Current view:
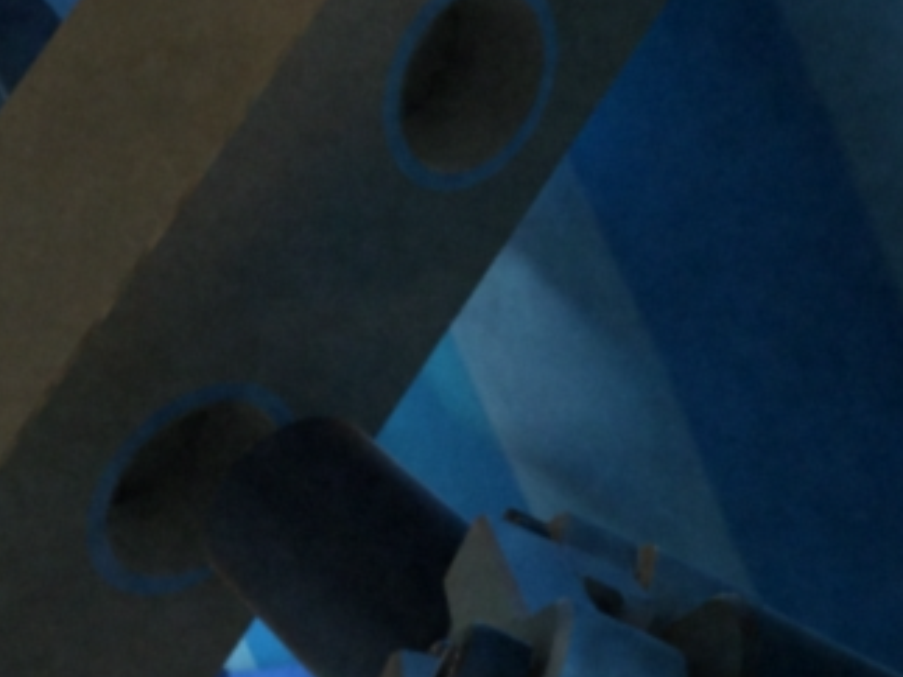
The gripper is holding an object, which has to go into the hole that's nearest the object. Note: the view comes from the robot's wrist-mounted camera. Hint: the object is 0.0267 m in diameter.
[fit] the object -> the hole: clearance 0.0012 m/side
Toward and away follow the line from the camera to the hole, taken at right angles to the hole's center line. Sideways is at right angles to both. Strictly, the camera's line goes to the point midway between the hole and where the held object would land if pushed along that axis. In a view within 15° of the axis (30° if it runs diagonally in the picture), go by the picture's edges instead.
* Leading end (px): x=292, y=503
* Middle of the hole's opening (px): x=198, y=489
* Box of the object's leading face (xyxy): [203, 417, 374, 588]
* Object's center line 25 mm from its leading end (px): x=400, y=605
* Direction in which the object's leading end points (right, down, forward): [-0.67, -0.41, 0.62]

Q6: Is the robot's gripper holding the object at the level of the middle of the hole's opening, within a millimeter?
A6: No
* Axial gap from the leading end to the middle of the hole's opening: 18.4 mm
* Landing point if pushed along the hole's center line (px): x=216, y=439

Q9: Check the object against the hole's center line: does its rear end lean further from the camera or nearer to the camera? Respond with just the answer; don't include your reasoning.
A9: Nearer

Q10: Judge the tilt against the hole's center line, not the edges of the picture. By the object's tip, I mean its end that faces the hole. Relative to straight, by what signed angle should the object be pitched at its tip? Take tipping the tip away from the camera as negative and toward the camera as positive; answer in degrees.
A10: +3.0°

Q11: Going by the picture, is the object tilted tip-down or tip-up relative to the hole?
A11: tip-up

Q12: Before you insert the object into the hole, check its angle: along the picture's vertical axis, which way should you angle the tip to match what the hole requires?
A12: Down
